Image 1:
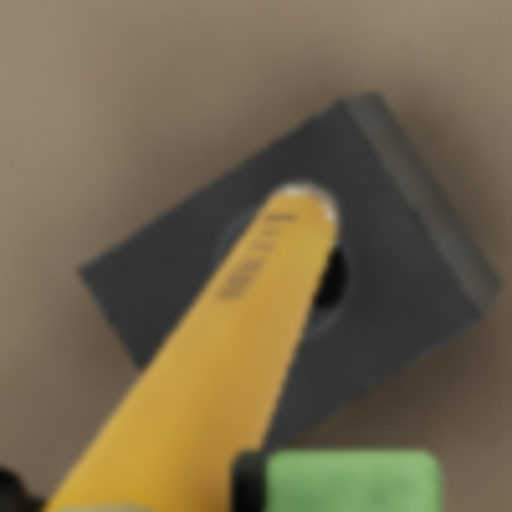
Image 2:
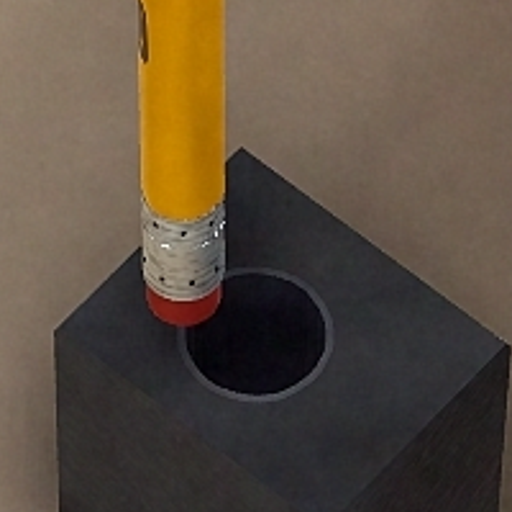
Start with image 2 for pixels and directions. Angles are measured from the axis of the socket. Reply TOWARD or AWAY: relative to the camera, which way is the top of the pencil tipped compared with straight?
AWAY
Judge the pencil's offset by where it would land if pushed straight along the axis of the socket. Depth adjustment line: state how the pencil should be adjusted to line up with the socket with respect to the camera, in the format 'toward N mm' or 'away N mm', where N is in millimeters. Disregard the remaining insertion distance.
toward 1 mm
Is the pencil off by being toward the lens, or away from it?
Away from the lens, 1 mm.
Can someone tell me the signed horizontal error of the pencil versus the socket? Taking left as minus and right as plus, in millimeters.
-7 mm
